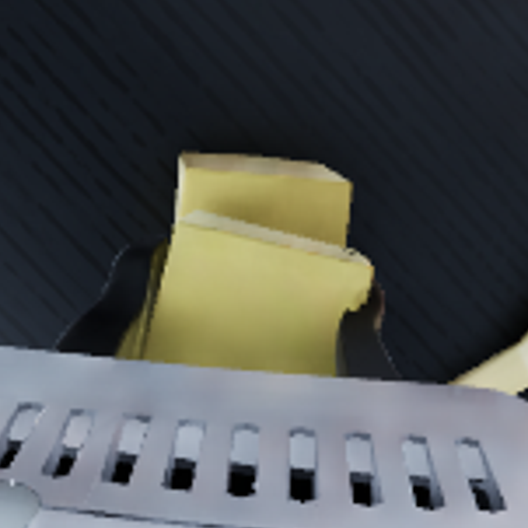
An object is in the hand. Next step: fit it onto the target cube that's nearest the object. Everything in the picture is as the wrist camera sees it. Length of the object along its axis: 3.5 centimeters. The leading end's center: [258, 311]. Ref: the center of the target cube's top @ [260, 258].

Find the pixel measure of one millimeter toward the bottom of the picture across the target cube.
4.9
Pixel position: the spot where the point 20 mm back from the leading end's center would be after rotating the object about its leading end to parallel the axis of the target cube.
[266, 340]
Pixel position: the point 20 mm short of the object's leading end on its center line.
[256, 328]
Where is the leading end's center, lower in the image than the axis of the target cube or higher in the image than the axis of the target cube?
lower
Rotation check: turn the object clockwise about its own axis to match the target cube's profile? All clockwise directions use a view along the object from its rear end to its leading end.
no
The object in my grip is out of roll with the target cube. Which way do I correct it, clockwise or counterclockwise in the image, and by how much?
Counterclockwise, by 8°.
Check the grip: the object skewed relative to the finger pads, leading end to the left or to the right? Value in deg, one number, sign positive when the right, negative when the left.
0
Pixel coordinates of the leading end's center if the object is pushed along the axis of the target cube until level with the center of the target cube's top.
[256, 304]
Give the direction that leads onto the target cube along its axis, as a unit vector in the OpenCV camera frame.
[-0.06, -0.14, 0.99]
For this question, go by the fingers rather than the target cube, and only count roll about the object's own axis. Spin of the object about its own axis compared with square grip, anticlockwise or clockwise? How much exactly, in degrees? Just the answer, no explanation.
9° clockwise
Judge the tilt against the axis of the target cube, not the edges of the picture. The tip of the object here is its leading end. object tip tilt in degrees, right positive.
5
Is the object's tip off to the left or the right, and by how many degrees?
The right, 5°
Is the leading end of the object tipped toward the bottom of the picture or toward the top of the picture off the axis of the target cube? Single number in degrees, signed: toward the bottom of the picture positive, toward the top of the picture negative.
6
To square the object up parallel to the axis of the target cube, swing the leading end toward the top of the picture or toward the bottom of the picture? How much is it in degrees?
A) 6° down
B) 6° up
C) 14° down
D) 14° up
B
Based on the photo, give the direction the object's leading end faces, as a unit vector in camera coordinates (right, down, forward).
[0.03, -0.03, 1.00]
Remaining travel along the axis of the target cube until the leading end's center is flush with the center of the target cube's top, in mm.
Can't tell exactly when looking along the axis: about 0 to 9 mm. A side view would settle it.
